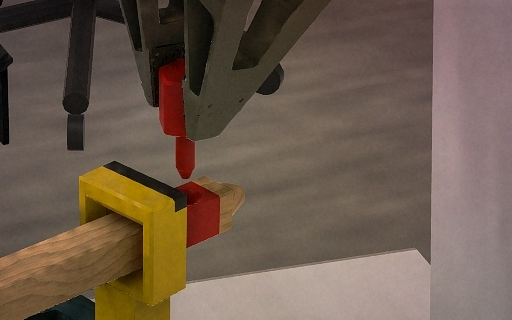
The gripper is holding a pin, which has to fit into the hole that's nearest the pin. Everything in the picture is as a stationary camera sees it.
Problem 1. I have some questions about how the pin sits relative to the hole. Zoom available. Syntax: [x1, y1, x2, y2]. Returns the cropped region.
[120, 100, 240, 220]
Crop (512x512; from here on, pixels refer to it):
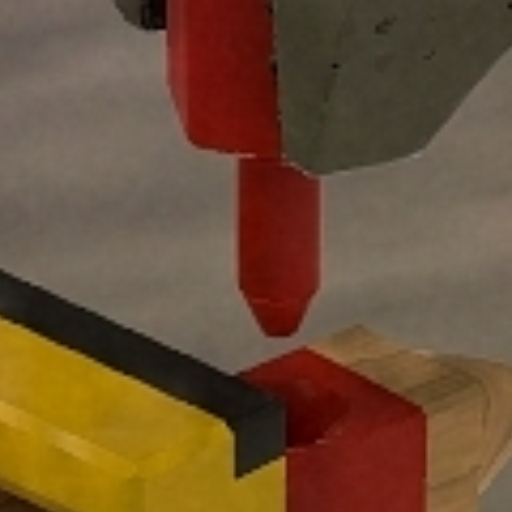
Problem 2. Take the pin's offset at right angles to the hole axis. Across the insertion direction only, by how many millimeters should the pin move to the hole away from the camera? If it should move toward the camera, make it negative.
-2.8 mm
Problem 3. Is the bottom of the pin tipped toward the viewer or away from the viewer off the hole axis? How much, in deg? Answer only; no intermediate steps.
away, 8°
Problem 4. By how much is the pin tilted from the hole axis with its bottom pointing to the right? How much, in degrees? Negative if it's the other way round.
+1
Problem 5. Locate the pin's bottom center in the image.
(279, 329)
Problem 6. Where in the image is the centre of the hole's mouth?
(273, 412)
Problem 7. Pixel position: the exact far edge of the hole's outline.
(273, 380)
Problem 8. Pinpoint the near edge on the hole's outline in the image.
(272, 446)
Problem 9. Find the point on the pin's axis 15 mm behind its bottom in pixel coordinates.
(279, 179)
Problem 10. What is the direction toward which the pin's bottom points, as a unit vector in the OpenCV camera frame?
[-0.02, 0.82, 0.57]
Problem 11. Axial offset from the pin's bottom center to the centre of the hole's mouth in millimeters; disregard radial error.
6.3 mm
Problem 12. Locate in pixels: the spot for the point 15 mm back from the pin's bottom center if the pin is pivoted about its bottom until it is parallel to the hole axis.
(281, 166)
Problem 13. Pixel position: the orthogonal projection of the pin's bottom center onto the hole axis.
(274, 345)
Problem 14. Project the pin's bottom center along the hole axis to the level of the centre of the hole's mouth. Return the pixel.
(278, 397)
